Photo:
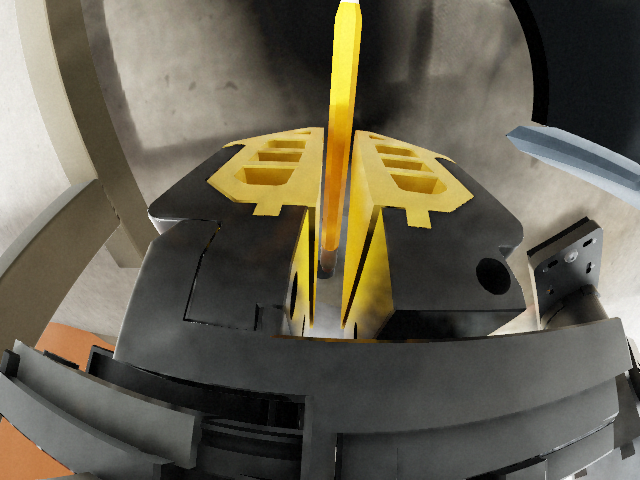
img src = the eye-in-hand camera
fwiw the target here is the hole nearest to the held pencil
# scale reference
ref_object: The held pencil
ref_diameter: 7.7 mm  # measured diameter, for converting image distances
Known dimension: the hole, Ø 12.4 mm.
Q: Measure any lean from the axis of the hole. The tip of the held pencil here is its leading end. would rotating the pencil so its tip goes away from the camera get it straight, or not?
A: no
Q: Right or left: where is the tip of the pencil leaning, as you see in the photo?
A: right
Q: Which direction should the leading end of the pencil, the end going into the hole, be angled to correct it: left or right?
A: left
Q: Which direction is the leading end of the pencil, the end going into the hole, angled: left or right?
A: right
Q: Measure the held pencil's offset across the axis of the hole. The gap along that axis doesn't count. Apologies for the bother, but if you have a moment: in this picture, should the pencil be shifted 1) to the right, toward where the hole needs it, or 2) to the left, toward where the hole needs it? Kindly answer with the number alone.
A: 2
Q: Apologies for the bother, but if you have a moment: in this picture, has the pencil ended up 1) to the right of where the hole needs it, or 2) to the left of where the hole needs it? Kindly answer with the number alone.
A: 1
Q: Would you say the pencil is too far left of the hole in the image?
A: No
